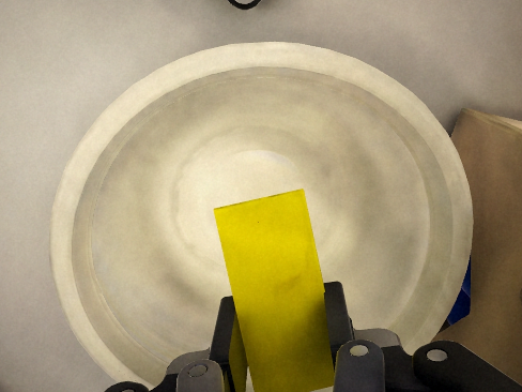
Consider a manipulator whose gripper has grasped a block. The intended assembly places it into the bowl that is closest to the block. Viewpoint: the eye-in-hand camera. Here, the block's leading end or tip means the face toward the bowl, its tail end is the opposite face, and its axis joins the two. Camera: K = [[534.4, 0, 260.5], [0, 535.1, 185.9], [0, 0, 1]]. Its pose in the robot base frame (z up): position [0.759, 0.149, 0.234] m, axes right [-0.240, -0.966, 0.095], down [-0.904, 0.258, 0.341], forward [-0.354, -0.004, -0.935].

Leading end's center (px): (273, 274)
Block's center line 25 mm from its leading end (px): (286, 321)
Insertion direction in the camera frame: [-0.09, -0.34, 0.94]
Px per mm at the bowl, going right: 2.7
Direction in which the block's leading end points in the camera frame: [-0.13, -0.42, 0.90]
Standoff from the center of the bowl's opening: 12.9 mm
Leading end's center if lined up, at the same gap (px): (270, 277)
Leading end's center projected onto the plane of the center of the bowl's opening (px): (269, 257)
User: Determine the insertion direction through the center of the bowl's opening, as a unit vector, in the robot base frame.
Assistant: [0.00, 0.00, -1.00]
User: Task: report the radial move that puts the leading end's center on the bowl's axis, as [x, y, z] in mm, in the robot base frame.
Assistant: [-0.8, 1.2, 0.0]
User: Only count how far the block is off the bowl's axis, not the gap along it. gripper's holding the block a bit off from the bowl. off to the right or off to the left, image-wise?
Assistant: to the right
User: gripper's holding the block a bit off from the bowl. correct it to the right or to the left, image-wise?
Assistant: to the left
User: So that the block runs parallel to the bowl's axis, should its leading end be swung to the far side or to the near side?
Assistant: Far side
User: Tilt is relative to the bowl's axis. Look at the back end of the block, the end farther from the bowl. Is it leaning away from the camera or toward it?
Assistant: Away
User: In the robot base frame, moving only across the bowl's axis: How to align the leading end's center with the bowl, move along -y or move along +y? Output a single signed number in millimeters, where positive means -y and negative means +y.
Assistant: -1.2
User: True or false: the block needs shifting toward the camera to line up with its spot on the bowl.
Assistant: False
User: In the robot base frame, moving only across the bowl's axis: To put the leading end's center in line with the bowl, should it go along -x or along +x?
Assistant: -x
